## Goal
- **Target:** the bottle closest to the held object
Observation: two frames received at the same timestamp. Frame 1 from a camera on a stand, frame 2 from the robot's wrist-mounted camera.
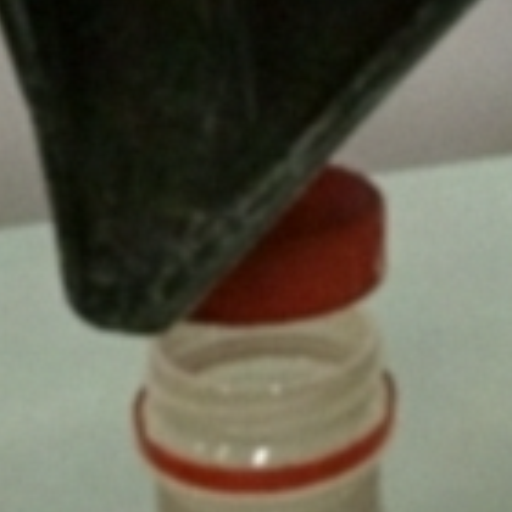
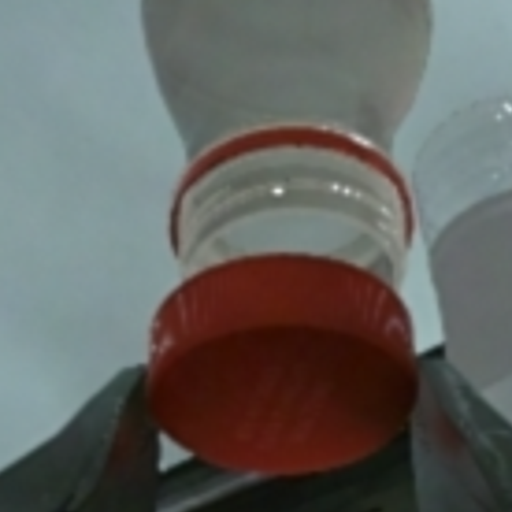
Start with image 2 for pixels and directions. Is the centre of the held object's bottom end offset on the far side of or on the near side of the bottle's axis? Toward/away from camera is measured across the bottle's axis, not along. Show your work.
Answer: Image 2: leading end at (281, 343), bottle at (293, 285)
Image 1: leading end at (254, 266), bottle at (266, 330)
Let g be the gap along the axis, d the offset away from image 2's camera, and s the offset to the right in image 2
s ≈ -2.1 mm
In image 2 it looks 8.7 mm out along the axis: 0.76 g + 0.65 d + 0.01 s = 8.7
In image 1 it looks -1.4 mm across the axis (right is positive): -0.95 d - 0.3 s = -1.4
Solving: g = 9.6 mm, d = 2.1 mm
Final answer: far side

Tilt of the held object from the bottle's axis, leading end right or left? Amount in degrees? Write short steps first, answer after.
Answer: Leading end at (281, 343)
10 mm back along its center line: (283, 398)
If it were straight, that would be at (283, 398)
The difference has a component of 0.3 px right
At about 6.92 px/mm, that's 0.3 / 6.92 = 0.0 mm
Its rear end leans asin(0.0 / 10) = 0° that way
Final answer: 0°

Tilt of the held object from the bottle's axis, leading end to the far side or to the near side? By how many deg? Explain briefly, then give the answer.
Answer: Leading end at (281, 343)
10 mm back along its center line: (283, 398)
If it were straight, that would be at (283, 398)
The difference has a component of 0.6 px to the near side
At about 3.84 px/mm, that's 0.6 / 3.84 = 0.2 mm
Its rear end leans asin(0.2 / 10) = 1° that way, so its leading end points to the far side
Final answer: far side, 1°
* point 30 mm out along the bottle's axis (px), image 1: (260, 140)
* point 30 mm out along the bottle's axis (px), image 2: (299, 452)
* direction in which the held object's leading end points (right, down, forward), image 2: [-0.03, -0.76, 0.65]
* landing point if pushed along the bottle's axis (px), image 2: (280, 295)
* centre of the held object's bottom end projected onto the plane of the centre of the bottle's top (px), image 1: (256, 323)

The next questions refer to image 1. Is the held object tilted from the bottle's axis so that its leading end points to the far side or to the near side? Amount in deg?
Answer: far side, 1°
